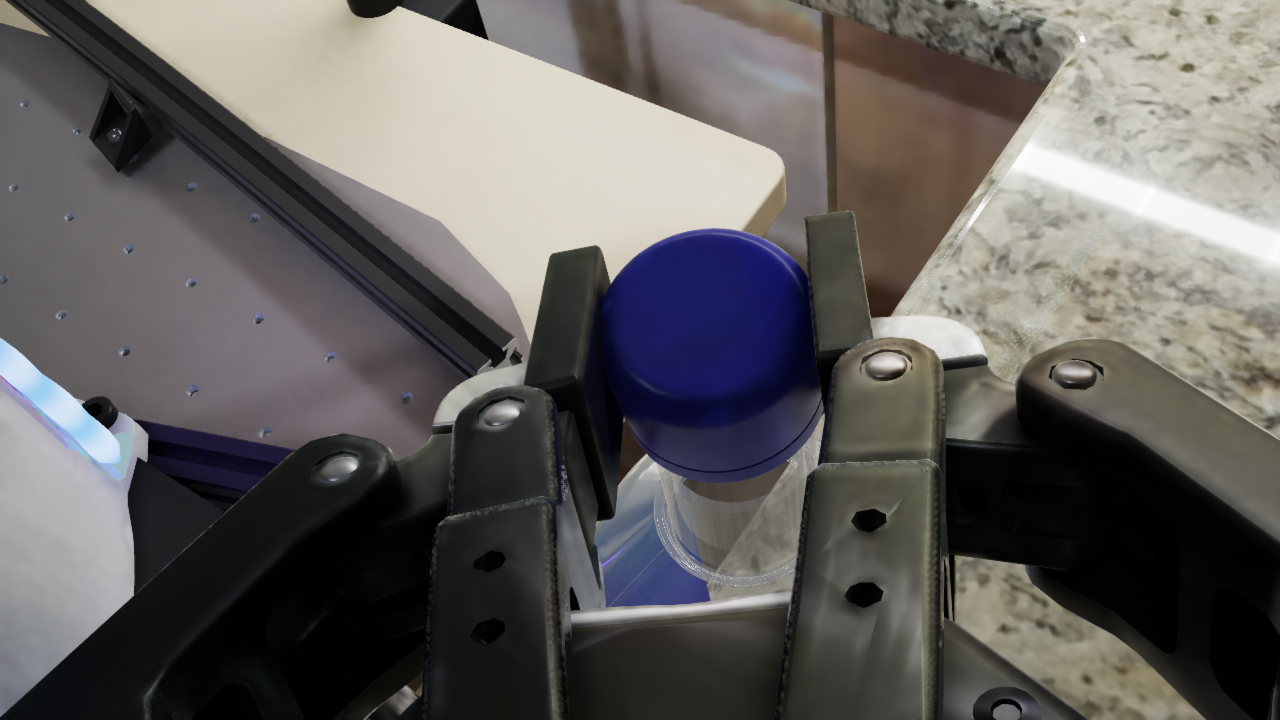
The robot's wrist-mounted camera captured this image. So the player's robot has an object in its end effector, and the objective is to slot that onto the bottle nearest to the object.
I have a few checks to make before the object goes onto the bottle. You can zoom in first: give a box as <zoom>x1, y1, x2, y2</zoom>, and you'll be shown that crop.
<zoom>570, 240, 900, 570</zoom>
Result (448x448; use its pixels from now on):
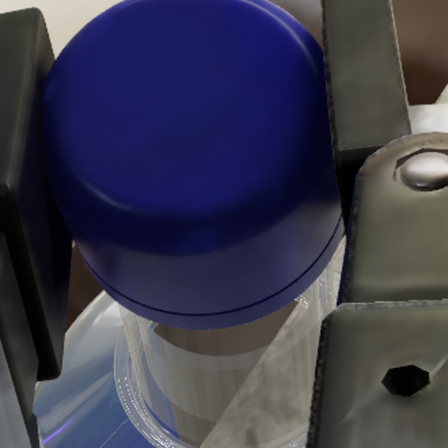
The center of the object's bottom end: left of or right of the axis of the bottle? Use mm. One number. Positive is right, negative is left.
-0.3
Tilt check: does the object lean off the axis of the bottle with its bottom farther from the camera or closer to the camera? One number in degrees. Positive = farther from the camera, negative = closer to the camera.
+5
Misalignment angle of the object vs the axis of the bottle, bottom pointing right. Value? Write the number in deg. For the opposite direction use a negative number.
+3
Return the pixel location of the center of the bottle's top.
[223, 272]
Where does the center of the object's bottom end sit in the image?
[208, 202]
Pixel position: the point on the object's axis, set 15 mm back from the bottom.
[190, 135]
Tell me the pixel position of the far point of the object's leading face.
[189, 86]
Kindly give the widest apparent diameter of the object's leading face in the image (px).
278
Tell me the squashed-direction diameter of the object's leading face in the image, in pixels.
244
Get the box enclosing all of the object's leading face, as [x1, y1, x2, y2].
[73, 83, 348, 331]
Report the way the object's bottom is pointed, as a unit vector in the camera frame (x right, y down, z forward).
[0.18, 0.47, 0.86]
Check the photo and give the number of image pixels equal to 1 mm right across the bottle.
8.7
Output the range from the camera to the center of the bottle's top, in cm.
19.6 cm
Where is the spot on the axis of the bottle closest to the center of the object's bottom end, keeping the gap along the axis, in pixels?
[212, 204]
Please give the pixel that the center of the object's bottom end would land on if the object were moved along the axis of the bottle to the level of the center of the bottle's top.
[220, 270]
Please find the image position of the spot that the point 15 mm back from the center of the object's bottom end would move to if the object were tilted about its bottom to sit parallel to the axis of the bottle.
[195, 122]
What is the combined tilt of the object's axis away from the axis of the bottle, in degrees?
6
